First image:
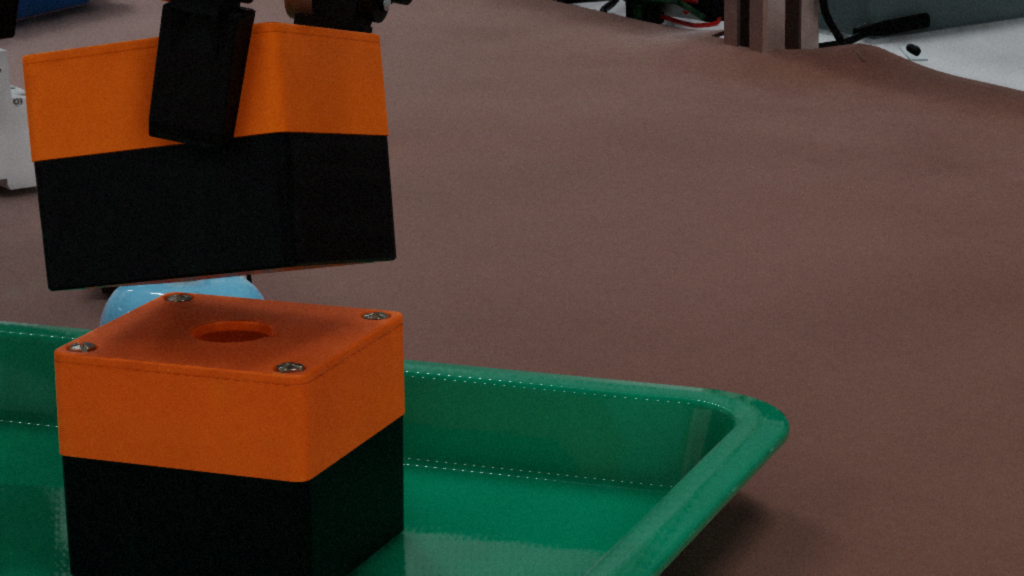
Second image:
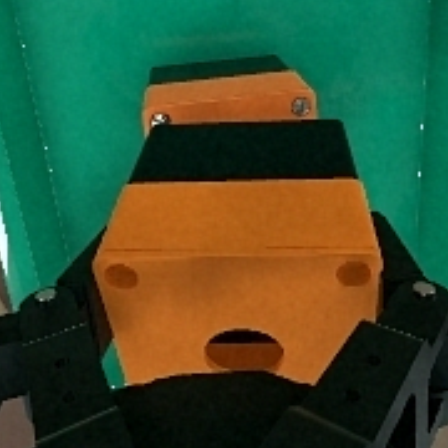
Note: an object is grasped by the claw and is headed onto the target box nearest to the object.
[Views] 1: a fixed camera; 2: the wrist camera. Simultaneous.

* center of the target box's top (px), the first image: (231, 331)
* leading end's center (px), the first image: (226, 275)
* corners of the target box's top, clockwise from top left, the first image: (47, 351), (168, 289), (408, 311), (303, 377)
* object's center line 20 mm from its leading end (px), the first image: (219, 204)
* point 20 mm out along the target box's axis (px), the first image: (229, 262)
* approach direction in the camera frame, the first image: [0.01, 0.97, 0.25]
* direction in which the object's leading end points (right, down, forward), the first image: [0.09, 1.00, 0.00]
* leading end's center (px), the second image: (251, 202)
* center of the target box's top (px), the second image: (237, 184)
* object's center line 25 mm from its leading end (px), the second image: (248, 250)
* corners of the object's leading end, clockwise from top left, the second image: (148, 123), (344, 117), (338, 269), (175, 271)
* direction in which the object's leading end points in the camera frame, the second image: [0.04, -0.49, 0.87]
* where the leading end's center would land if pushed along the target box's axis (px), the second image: (244, 182)
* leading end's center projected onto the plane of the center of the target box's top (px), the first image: (228, 333)
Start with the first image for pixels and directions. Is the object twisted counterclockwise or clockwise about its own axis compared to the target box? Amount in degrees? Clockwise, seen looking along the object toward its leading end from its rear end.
0.4 deg counterclockwise
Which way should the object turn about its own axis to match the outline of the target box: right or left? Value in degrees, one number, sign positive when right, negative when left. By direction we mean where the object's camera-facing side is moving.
-0.4
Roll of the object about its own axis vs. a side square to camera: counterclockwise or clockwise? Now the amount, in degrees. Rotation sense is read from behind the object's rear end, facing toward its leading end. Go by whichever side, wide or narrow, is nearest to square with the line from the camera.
27.2 deg clockwise
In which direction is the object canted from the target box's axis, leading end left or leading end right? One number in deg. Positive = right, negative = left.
3.1
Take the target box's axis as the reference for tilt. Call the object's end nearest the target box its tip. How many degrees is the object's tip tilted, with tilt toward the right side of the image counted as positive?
3.1°
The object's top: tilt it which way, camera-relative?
Toward the camera.
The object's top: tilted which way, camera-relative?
Away from the camera.
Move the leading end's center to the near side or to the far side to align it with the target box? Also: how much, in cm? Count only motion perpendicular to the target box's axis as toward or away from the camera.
0.30 cm to the far side
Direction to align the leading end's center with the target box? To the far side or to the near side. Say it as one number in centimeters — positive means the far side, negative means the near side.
0.30
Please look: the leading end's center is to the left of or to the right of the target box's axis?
left
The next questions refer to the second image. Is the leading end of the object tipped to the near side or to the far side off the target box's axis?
near side
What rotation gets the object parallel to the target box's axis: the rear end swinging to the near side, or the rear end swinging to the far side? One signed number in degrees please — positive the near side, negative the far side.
7.3
